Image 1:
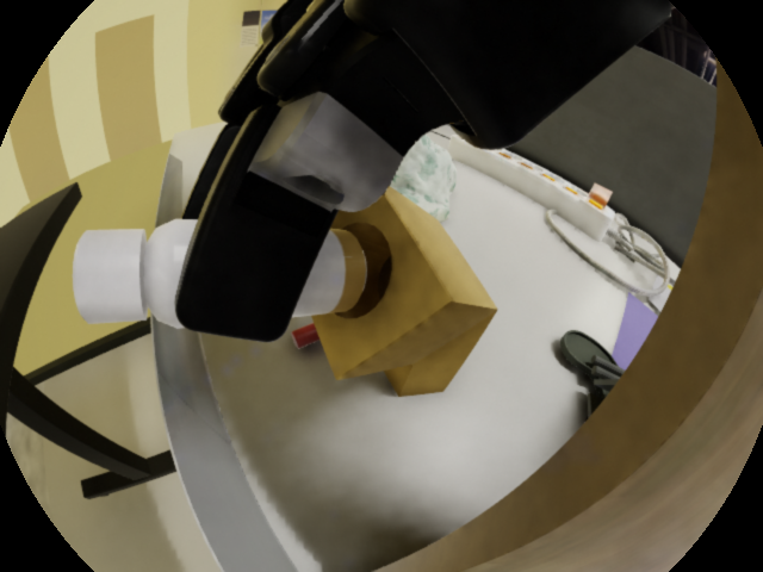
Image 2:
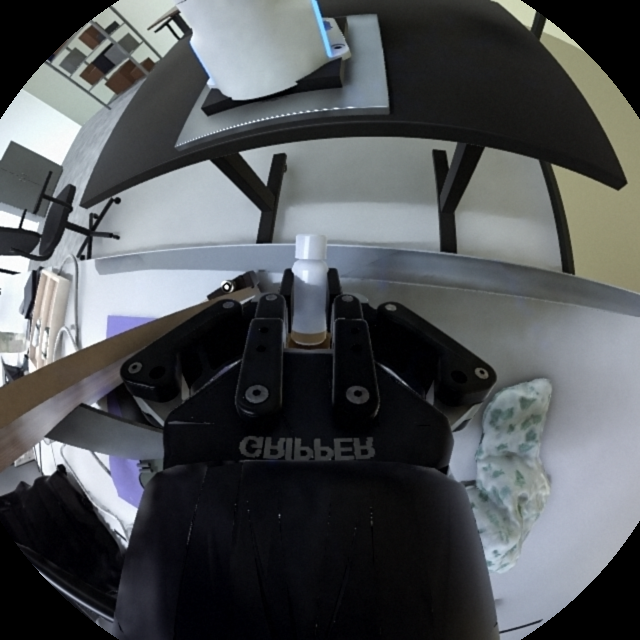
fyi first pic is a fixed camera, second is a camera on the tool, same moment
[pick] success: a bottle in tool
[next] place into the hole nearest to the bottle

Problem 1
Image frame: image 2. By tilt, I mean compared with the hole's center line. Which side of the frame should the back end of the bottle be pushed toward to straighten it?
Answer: Left
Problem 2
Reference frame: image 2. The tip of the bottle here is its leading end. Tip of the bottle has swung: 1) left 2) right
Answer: 1
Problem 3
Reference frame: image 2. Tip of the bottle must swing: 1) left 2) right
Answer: 2
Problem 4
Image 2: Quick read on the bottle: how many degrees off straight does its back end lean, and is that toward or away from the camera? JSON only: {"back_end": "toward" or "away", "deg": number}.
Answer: {"back_end": "away", "deg": 12}
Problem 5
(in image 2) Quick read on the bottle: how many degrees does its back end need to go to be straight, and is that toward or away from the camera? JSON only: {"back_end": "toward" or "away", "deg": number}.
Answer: {"back_end": "toward", "deg": 12}
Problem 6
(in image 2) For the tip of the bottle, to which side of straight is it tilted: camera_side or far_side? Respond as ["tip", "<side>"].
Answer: ["tip", "camera_side"]
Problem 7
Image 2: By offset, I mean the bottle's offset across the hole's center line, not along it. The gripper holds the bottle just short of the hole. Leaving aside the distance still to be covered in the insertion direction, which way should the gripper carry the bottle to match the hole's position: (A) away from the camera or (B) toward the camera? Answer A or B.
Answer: B
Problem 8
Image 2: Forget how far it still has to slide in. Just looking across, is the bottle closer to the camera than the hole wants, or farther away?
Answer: farther away
